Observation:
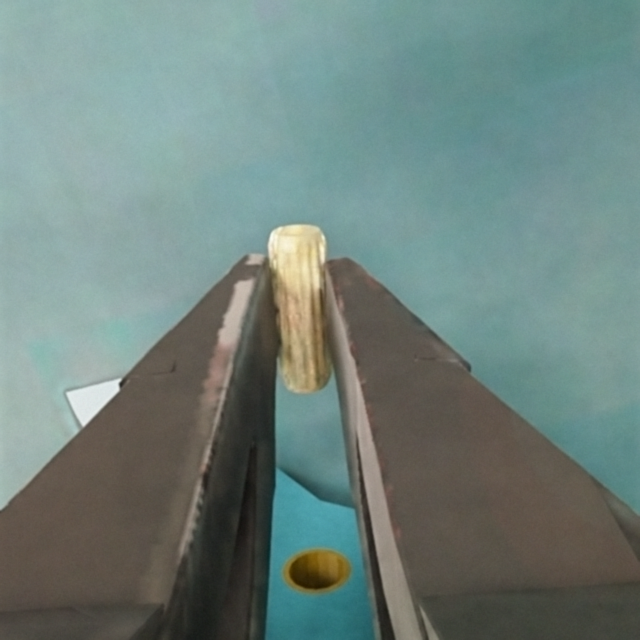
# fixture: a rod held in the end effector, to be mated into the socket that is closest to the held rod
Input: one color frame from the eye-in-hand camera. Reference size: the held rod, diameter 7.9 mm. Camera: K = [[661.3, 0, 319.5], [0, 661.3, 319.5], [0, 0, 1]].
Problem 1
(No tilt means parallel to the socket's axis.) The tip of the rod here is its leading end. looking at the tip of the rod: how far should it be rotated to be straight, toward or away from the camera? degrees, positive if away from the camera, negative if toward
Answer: -5°
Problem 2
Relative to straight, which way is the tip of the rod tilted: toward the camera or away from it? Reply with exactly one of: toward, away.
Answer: away
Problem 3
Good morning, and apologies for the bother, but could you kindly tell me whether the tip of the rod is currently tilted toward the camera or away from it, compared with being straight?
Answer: Away
